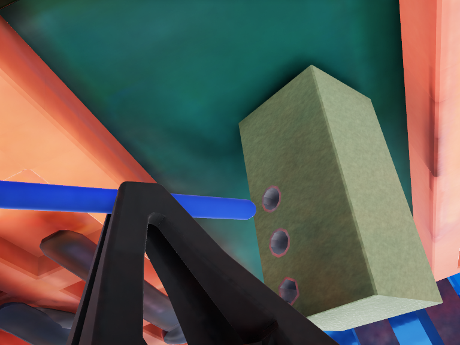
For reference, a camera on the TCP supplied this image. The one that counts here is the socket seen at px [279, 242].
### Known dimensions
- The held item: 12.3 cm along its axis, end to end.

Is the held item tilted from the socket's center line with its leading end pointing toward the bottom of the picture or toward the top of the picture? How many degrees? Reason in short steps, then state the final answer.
Leading end at (251, 209)
50 mm back along its center line: (128, 202)
If it were straight, that would be at (136, 181)
The difference has a component of 22.4 px toward the bottom of the picture
At about 3.13 px/mm, that's 22.4 / 3.13 = 7.2 mm
Its back end leans asin(7.2 / 50) = 8° that way, so its leading end points toward the top of the picture
So: 8° up
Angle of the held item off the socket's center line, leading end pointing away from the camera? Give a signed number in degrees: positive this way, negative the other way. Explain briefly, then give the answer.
Leading end at (251, 209)
50 mm back along its center line: (128, 202)
If it were straight, that would be at (136, 181)
The difference has a component of 4.0 px further from the camera
At about 1.36 px/mm, that's 4.0 / 1.36 = 2.9 mm
Its back end leans asin(2.9 / 50) = 3° that way, so its leading end points nearer to the camera
So: -3
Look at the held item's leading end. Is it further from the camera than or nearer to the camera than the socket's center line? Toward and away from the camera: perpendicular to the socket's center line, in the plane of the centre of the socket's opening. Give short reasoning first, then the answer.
Leading end at (251, 209), socket at (279, 242)
Gap along the axis ≈ 12.5 mm
Pushed straight in, it lands at (274, 215)
Its miss has a component of 10.1 px further from the camera
Scale that way ≈ 1.78 px/mm
Offset = 10.1 / 1.78 = 5.7 mm
So: Further
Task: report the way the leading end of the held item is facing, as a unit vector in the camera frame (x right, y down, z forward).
[0.82, 0.10, 0.56]
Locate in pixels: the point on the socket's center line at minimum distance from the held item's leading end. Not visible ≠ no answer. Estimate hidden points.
(255, 237)
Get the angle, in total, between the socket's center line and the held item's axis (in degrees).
9
